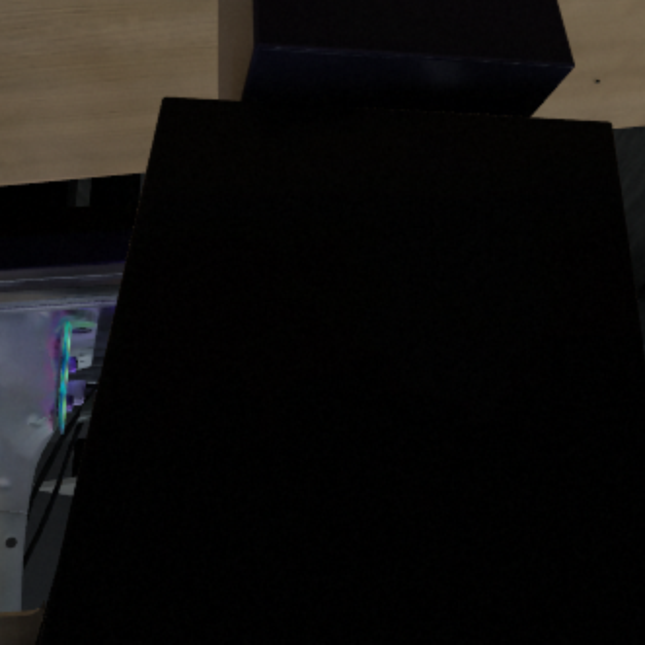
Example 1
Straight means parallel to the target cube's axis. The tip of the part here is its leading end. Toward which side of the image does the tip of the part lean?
Right
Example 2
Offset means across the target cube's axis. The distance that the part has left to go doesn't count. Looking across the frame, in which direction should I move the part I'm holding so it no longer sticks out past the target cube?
To the right.
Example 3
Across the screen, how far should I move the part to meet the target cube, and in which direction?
2 mm to the right
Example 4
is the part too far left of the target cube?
yes
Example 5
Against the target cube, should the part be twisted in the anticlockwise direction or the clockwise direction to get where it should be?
clockwise
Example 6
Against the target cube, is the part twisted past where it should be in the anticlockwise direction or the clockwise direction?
anticlockwise
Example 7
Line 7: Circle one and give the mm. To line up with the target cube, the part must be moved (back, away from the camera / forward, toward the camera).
Forward, toward the camera, 14 mm
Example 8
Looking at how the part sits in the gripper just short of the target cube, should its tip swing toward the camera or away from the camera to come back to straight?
Its tip should swing 3° toward the camera.
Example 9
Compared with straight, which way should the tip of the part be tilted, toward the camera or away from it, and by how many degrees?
Toward the camera, 3°
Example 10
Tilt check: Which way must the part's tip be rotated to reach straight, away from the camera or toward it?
The tip must be rotated 3° toward the camera.
